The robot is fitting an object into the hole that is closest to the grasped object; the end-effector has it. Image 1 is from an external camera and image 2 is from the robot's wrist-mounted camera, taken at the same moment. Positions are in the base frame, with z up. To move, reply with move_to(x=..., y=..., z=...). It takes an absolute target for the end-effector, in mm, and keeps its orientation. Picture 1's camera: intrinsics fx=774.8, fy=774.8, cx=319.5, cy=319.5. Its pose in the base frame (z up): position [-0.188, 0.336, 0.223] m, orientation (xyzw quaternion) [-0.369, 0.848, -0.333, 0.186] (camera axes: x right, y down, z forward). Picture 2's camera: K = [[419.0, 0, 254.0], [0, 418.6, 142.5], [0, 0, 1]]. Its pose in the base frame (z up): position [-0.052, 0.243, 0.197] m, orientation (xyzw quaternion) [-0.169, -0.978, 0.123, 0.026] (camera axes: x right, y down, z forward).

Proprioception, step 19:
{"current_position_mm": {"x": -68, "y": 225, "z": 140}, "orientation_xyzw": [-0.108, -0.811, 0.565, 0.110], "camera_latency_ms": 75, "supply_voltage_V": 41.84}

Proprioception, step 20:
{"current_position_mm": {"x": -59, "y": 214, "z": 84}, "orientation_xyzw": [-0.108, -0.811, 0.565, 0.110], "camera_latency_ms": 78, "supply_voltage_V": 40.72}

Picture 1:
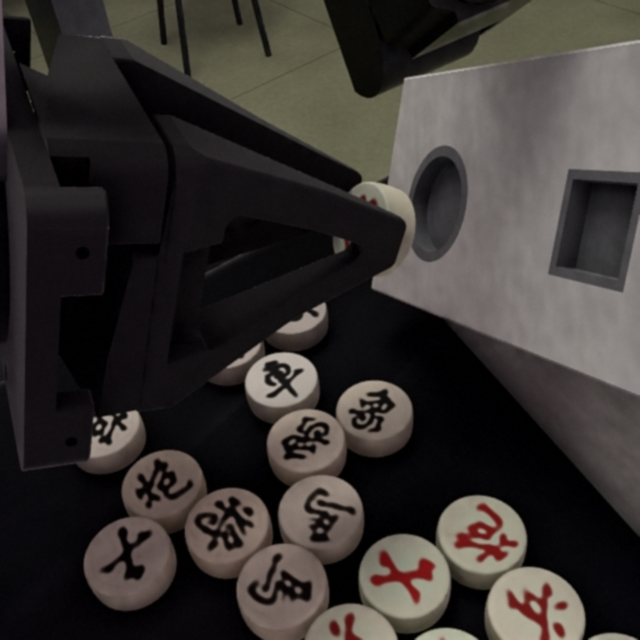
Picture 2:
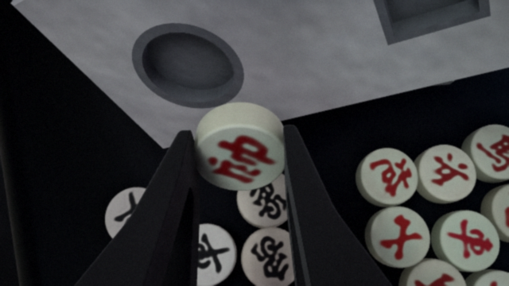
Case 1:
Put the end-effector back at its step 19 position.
move_to(x=-68, y=225, z=140)
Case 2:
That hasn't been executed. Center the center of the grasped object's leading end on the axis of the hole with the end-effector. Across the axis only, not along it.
move_to(x=-40, y=204, z=83)
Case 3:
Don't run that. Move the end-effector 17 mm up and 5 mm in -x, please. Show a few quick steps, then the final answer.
Now at {"x": -59, "y": 214, "z": 84}
Move by {"x": -5, "y": 0, "z": 17}
x: -59 - 5 = -64
y: 214 + 0 = 214
z: 84 + 17 = 101
Final answer: move_to(x=-64, y=214, z=101)
